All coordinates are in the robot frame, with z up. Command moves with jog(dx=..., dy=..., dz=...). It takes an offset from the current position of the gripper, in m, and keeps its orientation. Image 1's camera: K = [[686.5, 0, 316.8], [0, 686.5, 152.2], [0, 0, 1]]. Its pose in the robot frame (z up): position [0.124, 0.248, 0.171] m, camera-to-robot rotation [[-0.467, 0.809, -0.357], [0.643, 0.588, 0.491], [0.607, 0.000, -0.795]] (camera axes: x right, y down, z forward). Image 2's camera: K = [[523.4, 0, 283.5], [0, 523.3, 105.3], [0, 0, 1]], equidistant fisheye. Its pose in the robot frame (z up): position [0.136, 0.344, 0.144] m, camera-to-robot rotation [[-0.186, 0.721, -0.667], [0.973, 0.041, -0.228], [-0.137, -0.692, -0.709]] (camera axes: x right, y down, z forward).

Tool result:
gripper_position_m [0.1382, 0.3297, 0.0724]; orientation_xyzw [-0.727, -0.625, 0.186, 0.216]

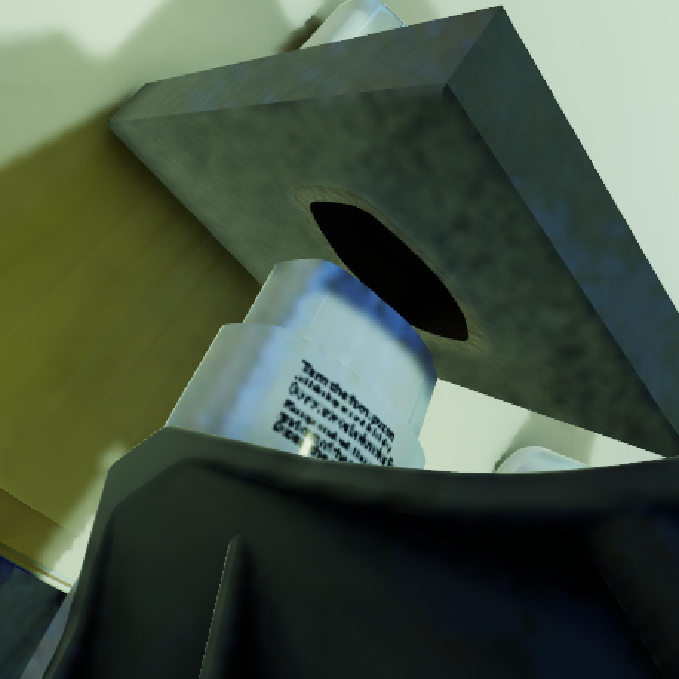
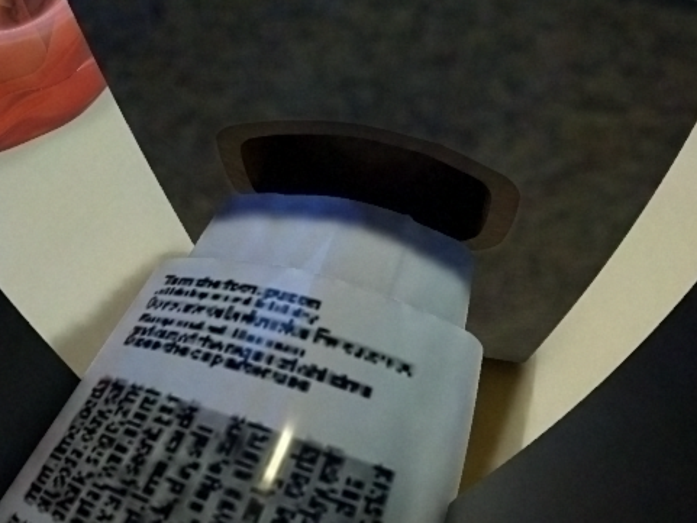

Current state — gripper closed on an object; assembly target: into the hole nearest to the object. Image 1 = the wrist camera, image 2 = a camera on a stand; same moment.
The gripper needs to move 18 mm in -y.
jog(dx=0.0000, dy=-0.0180, dz=0.0000)
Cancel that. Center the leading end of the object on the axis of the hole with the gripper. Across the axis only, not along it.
jog(dx=0.0000, dy=-0.0001, dz=-0.0003)
